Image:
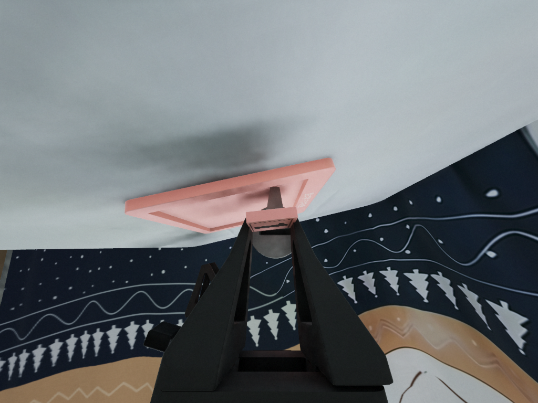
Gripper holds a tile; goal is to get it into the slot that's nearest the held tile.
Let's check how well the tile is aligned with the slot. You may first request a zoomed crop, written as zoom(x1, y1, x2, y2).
zoom(230, 190, 330, 290)
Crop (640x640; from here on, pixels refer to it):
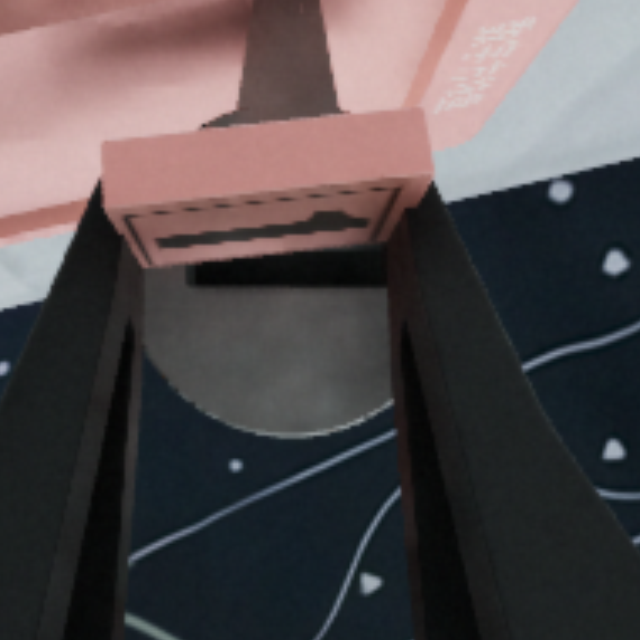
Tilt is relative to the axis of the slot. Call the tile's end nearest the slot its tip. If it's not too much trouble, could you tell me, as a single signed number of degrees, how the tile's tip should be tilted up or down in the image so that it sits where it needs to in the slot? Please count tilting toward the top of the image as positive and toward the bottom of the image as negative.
+4°
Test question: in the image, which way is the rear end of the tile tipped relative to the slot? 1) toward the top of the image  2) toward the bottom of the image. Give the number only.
1
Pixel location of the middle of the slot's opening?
[289, 261]
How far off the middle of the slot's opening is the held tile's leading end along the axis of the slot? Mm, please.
Can't tell exactly from nearly end-on: about 35 to 52 mm. A look from the side would help.
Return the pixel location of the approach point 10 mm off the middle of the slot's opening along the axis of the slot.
[289, 253]
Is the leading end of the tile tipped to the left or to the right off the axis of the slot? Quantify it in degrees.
left, 1°
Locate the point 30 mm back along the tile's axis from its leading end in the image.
[266, 156]
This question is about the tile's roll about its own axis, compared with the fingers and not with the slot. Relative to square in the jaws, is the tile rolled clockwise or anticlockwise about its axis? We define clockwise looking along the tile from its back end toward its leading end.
anticlockwise
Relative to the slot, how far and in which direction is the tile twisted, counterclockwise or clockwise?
It's twisted 6° counterclockwise.
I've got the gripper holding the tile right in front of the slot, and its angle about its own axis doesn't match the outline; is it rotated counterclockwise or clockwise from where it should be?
It's rotated 6° counterclockwise from where it should be.
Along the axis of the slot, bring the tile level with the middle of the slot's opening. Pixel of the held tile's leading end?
[269, 263]
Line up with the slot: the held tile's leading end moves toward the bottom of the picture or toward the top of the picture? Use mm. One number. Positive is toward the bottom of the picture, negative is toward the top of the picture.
-0.3
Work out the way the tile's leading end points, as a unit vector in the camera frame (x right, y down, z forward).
[0.01, 0.35, 0.94]
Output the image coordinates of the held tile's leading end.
[265, 227]
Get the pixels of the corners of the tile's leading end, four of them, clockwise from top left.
[135, 213], [388, 185], [397, 240], [139, 269]
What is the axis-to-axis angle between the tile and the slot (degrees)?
4°
